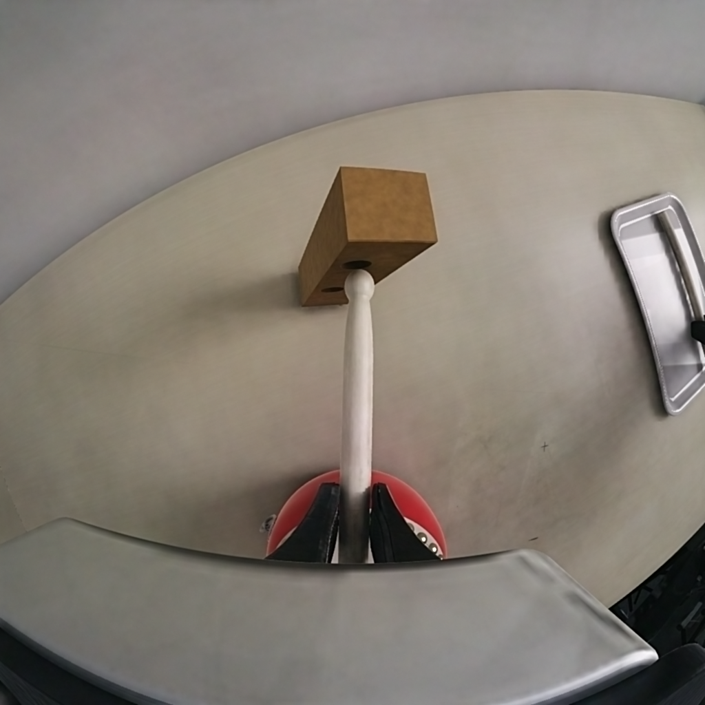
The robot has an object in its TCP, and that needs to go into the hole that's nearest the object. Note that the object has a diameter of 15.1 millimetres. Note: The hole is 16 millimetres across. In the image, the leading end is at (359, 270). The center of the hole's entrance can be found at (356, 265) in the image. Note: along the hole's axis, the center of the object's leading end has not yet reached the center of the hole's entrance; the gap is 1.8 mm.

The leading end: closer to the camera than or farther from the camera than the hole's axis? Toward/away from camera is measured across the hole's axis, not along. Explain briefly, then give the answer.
Leading end at (359, 270), hole at (356, 265)
Gap along the axis ≈ 1.8 mm
Pushed straight in, it lands at (359, 267)
Its miss has a component of 2.5 px farther from the camera
Scale that way ≈ 0.49 px/mm
Offset = 2.5 / 0.49 = 5.1 mm
So: Farther
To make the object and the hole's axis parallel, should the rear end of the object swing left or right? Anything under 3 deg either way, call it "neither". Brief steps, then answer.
Leading end at (359, 270)
50 mm back along its center line: (357, 364)
If it were straight, that would be at (369, 366)
The difference has a component of 11.4 px left
At about 2.03 px/mm, that's 11.4 / 2.03 = 5.6 mm
Its rear end leans asin(5.6 / 50) = 6° that way, so its leading end points right
So: Right
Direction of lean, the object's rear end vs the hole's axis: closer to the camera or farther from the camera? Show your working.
If it were straight, the object would be seen about 76° from end-on
It's seen about 62° from end-on
Its rear end leans 76 - 62 = 14° closer to the camera, so its leading end points farther from the camera
So: Closer
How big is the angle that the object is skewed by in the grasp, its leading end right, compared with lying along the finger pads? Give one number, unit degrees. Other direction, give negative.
0
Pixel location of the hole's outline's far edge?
(356, 268)
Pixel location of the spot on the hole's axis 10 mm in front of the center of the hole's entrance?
(358, 284)
